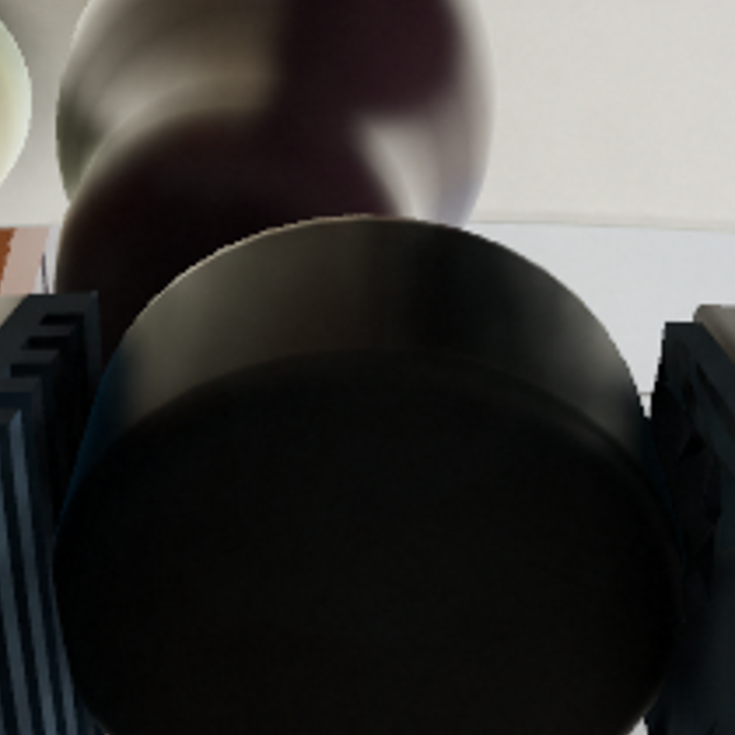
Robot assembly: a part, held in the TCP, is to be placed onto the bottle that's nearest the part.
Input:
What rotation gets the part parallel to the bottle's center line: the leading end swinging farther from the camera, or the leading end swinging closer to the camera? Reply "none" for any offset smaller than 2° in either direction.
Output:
Farther
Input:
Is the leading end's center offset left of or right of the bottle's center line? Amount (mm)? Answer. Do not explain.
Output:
10 mm right
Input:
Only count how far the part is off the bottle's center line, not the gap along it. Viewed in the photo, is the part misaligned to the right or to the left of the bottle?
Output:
Right
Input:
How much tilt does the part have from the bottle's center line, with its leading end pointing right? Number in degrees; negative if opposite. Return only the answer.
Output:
-1
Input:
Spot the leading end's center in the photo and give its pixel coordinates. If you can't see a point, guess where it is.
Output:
(367, 462)
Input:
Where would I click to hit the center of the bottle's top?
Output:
(224, 329)
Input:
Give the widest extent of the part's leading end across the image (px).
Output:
553
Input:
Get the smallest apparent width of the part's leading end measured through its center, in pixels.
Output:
449
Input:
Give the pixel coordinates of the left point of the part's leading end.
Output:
(91, 434)
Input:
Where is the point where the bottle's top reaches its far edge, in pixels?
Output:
(212, 462)
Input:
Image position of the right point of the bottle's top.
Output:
(378, 346)
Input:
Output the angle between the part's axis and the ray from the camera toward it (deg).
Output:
36
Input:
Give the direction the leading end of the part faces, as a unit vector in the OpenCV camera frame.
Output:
[0.00, -0.66, 0.75]
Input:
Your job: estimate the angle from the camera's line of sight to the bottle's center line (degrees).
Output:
25
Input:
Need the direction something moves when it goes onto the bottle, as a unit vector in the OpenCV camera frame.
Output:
[-0.01, -0.57, 0.82]
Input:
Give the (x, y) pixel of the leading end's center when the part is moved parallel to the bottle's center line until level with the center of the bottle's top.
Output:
(368, 332)
